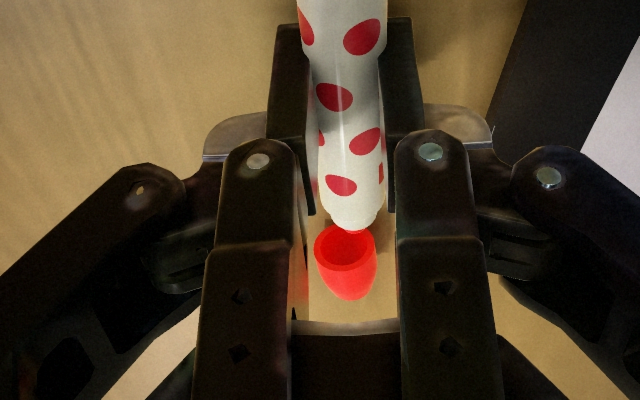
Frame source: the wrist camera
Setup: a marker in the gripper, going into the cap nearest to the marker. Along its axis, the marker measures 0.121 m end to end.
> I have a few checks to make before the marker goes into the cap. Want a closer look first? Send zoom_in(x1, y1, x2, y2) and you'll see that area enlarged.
zoom_in(260, 50, 510, 300)
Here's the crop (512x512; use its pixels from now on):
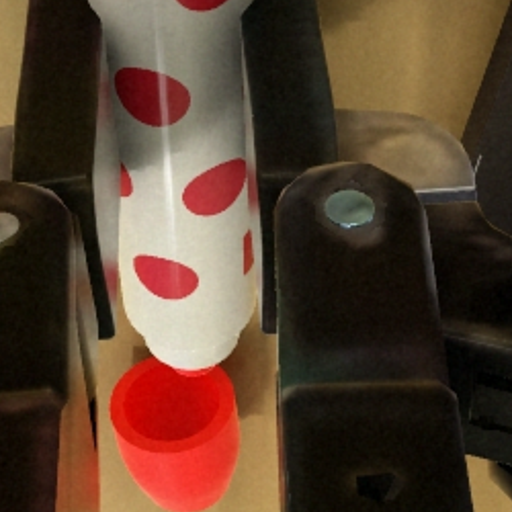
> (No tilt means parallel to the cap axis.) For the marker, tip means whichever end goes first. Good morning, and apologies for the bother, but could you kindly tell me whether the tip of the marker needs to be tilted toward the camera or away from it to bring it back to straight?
Toward
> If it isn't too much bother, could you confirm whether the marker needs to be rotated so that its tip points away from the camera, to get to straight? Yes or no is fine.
No
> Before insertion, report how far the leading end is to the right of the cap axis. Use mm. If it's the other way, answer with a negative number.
4.0
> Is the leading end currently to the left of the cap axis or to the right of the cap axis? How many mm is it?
right, 4.0 mm
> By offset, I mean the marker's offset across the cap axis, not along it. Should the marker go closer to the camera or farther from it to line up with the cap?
Closer
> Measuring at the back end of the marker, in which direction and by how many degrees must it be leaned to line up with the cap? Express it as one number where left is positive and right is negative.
+4°
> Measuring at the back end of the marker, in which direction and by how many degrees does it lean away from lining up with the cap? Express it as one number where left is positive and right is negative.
-4°
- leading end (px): (193, 360)
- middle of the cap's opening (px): (171, 401)
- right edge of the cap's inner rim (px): (219, 391)
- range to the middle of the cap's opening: 20.8 cm
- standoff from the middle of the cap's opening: 6.6 mm
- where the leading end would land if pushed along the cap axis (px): (199, 390)
